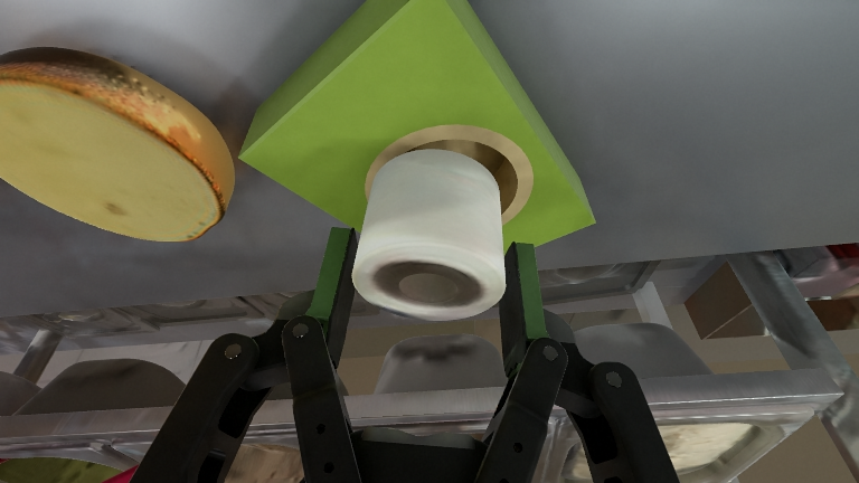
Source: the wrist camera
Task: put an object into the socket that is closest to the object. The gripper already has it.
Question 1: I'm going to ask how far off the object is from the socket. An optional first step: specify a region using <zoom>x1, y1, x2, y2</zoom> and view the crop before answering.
<zoom>310, 40, 590, 320</zoom>
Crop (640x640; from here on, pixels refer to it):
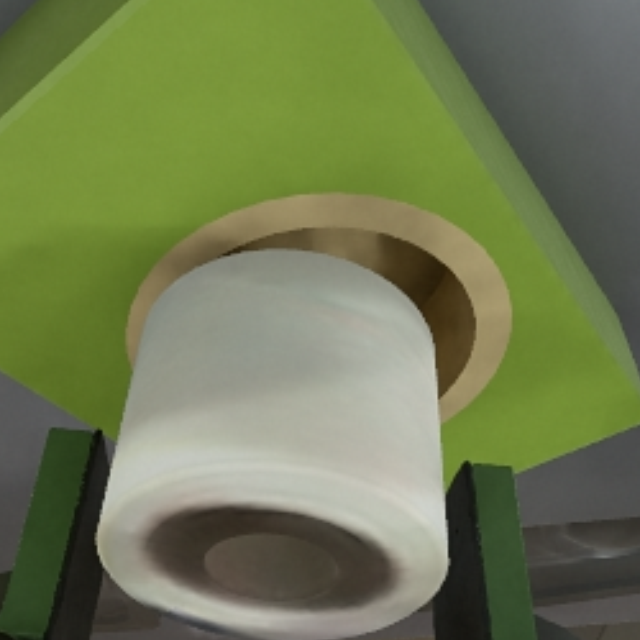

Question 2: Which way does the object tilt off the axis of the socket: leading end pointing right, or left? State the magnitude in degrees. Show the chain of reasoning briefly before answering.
Leading end at (286, 362)
30 mm back along its center line: (277, 486)
If it were straight, that would be at (293, 489)
The difference has a component of 15.9 px left
At about 5.65 px/mm, that's 15.9 / 5.65 = 2.8 mm
Its rear end leans asin(2.8 / 30) = 5° that way, so its leading end points right
So: Right, 5°

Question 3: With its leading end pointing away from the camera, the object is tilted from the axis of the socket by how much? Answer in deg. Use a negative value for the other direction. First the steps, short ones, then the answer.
If it were straight, the object would be seen about 48° from end-on
It's seen about 47° from end-on
Its rear end leans 48 - 47 = 1° toward the camera, so its leading end points away from the camera
So: +1
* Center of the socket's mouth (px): (318, 351)
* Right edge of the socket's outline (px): (475, 340)
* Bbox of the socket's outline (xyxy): [161, 227, 474, 443]
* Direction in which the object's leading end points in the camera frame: [0.07, -0.80, 0.60]
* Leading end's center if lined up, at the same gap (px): (319, 363)
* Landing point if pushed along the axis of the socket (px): (286, 350)
